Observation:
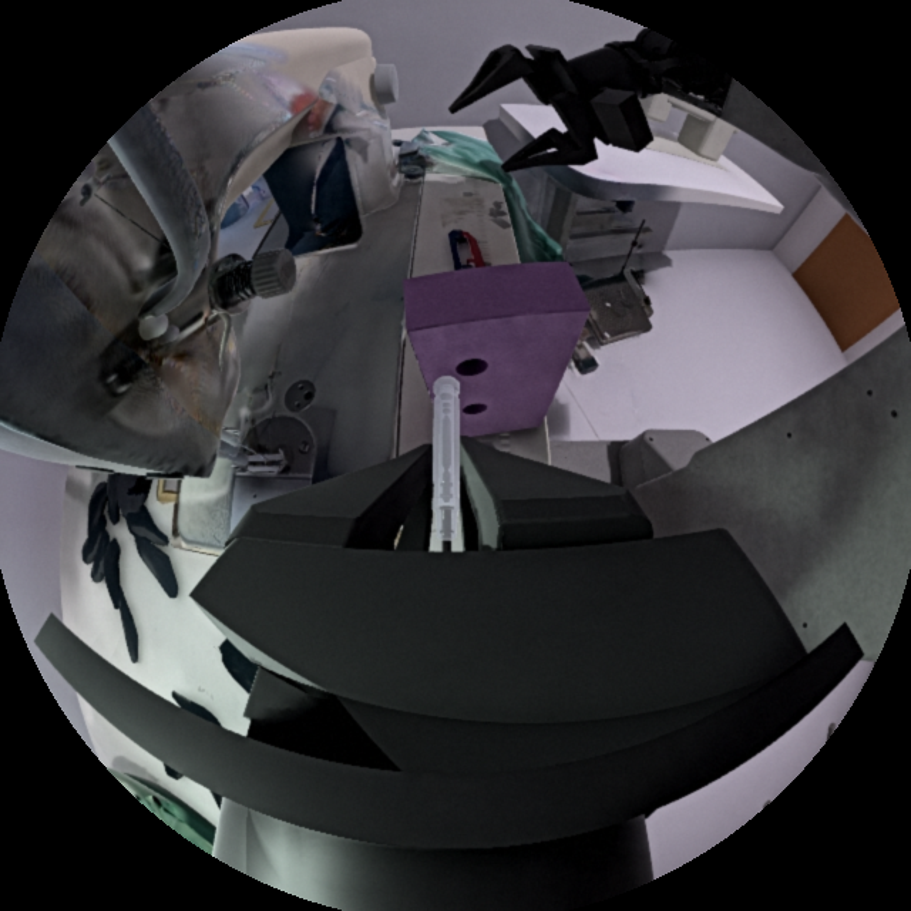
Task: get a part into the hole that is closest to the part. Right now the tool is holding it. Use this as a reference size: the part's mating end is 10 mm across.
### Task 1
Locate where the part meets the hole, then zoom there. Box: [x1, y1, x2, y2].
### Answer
[360, 320, 510, 470]
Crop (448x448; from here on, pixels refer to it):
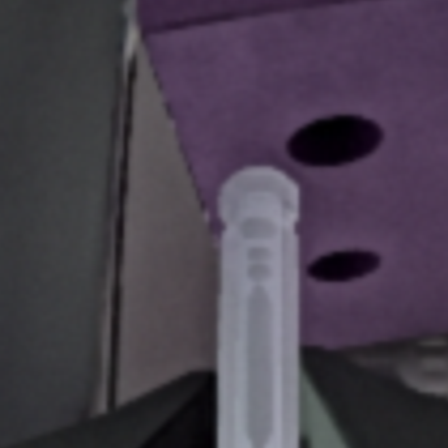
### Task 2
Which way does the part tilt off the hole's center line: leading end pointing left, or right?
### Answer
right
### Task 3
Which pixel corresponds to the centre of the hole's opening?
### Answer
(334, 142)
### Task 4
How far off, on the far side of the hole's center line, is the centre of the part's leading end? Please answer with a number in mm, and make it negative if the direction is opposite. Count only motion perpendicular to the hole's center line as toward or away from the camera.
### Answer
+4.0
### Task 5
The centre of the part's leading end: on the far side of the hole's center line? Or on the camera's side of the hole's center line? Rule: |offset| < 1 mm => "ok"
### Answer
far side
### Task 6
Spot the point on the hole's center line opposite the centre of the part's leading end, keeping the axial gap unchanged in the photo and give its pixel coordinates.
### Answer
(337, 153)
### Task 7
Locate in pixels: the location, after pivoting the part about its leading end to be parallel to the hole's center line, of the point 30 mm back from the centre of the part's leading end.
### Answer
(290, 403)
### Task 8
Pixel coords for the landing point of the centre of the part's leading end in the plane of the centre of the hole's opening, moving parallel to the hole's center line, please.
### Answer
(258, 170)
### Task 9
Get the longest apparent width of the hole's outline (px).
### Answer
97 px
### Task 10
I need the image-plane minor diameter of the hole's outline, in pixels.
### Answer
49 px
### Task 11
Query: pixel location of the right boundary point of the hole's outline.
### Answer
(383, 135)
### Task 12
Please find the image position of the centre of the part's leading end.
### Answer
(259, 181)
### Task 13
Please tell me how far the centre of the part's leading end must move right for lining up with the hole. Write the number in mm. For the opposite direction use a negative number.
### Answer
+10.2
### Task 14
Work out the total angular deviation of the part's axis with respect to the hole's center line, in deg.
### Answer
7°
